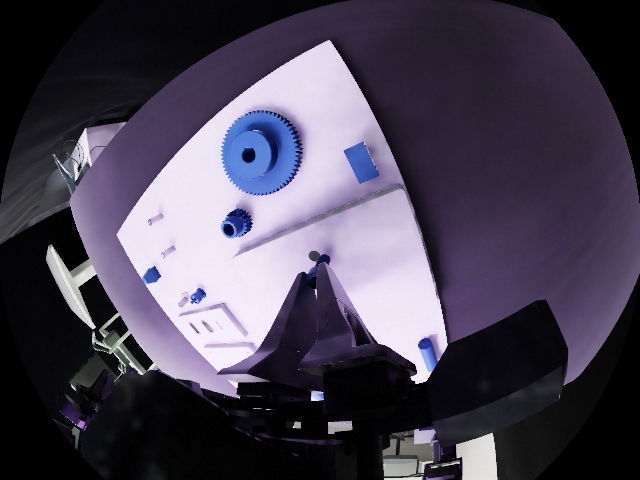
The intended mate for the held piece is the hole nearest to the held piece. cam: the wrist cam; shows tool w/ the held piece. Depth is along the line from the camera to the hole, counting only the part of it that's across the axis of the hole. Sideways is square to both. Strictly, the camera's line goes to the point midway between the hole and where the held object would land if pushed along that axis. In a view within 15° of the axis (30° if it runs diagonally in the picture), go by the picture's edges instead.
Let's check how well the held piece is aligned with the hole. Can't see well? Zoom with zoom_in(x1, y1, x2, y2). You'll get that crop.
zoom_in(270, 220, 370, 320)
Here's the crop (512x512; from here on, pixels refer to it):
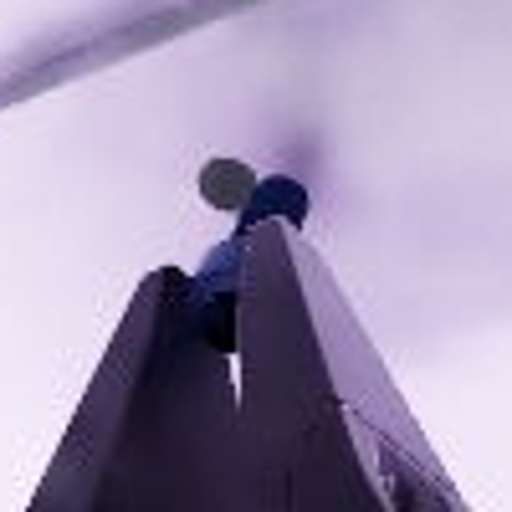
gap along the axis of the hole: 2.0 mm
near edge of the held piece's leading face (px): [292, 176]
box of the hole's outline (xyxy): [197, 157, 258, 212]
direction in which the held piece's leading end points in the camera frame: [0.23, -0.41, 0.89]
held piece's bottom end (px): [281, 199]

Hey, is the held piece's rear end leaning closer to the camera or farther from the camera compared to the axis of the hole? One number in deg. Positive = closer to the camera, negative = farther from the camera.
1
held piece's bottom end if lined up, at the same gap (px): [224, 192]
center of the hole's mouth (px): [227, 185]
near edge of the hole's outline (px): [238, 160]
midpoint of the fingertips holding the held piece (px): [231, 267]
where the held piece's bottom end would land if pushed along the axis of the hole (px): [283, 192]
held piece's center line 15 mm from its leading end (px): [256, 255]
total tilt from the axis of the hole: 1°
